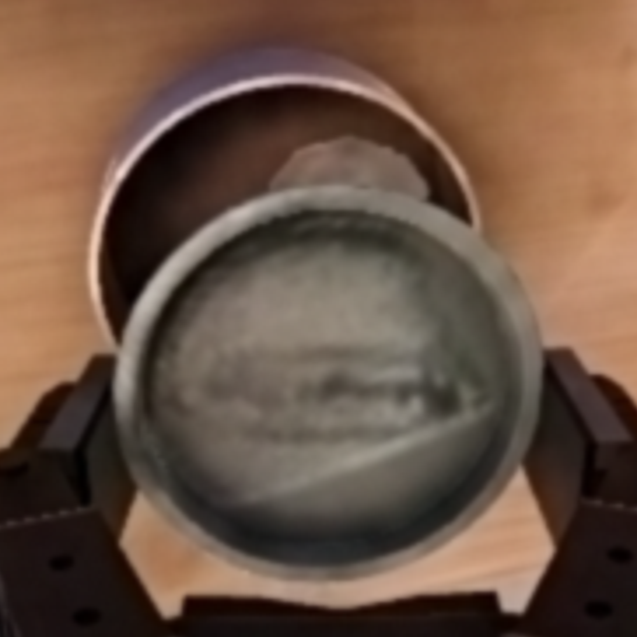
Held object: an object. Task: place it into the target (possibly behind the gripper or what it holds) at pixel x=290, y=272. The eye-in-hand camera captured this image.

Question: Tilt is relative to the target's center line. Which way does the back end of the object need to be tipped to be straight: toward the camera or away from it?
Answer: The back end needs to be tipped away from the camera.

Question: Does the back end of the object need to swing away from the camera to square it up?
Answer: Yes

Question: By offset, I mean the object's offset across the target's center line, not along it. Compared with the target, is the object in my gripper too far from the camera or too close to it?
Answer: It's too far from the camera.

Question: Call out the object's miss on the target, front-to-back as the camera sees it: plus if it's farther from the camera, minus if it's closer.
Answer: +17.0 mm
